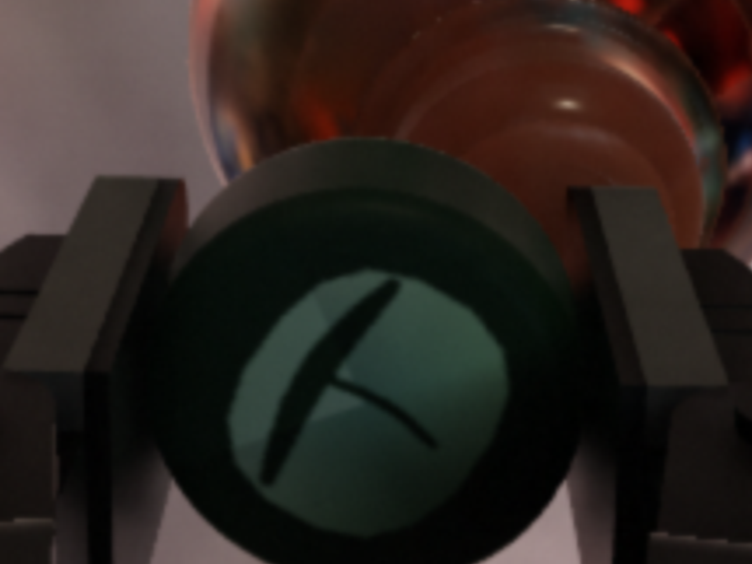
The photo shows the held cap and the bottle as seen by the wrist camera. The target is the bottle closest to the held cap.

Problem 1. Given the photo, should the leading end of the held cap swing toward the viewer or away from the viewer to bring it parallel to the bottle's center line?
Toward
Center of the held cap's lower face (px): (373, 318)
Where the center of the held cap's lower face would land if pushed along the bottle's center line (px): (373, 277)
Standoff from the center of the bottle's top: 7.2 mm
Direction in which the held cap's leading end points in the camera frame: [0.01, -0.20, 0.98]
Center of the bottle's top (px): (550, 242)

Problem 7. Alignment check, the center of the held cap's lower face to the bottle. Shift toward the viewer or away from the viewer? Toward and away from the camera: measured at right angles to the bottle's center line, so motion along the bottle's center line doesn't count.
Toward

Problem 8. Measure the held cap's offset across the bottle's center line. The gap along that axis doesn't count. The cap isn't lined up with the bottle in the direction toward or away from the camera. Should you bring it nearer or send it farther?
Nearer
